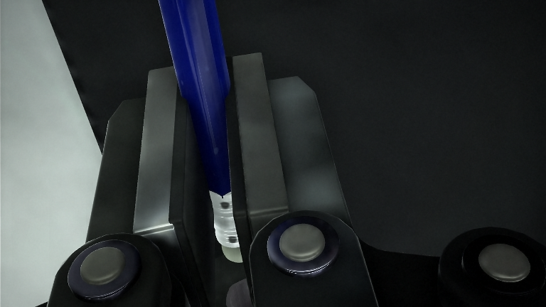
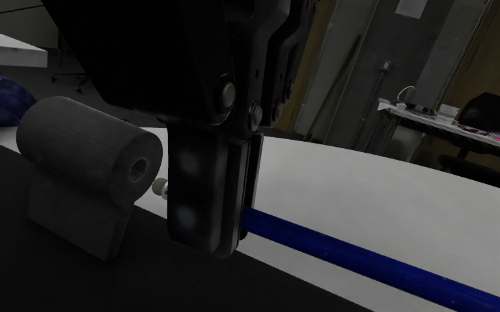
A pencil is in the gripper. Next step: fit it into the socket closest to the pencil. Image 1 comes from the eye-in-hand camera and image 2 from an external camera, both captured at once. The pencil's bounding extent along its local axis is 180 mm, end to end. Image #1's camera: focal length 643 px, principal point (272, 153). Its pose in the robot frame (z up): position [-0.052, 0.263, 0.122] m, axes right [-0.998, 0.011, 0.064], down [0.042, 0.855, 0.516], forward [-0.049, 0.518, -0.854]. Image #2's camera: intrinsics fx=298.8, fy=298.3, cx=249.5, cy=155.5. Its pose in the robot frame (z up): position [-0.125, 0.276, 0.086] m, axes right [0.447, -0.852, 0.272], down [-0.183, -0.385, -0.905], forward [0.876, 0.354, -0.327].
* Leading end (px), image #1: (241, 256)
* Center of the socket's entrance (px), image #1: (252, 295)
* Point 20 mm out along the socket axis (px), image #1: (234, 205)
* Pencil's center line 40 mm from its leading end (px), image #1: (198, 55)
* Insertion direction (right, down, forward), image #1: [0.13, 0.84, 0.52]
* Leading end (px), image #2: (154, 184)
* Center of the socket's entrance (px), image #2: (138, 169)
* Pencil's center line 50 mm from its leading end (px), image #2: (292, 235)
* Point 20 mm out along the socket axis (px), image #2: (187, 192)
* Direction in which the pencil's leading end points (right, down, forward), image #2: [-0.92, -0.28, 0.28]
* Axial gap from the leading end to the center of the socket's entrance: 7 mm
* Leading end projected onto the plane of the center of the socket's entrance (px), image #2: (138, 177)
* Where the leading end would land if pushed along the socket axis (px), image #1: (247, 283)
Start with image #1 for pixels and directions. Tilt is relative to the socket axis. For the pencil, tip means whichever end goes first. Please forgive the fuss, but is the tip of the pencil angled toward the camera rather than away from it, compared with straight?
No
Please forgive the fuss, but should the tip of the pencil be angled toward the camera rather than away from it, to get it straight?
Yes
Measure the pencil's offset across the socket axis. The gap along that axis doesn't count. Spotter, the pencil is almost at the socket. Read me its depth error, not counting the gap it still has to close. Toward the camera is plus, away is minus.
-3 mm
